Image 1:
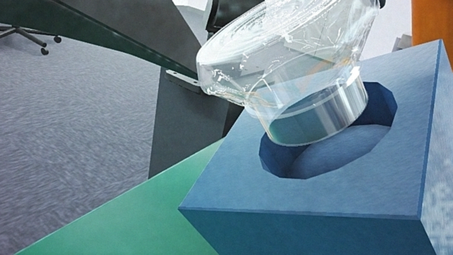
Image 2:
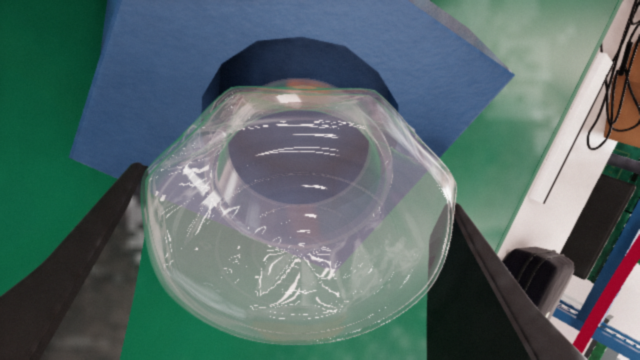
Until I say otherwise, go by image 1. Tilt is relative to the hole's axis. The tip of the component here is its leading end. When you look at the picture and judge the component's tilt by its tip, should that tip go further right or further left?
The tip should go further right.
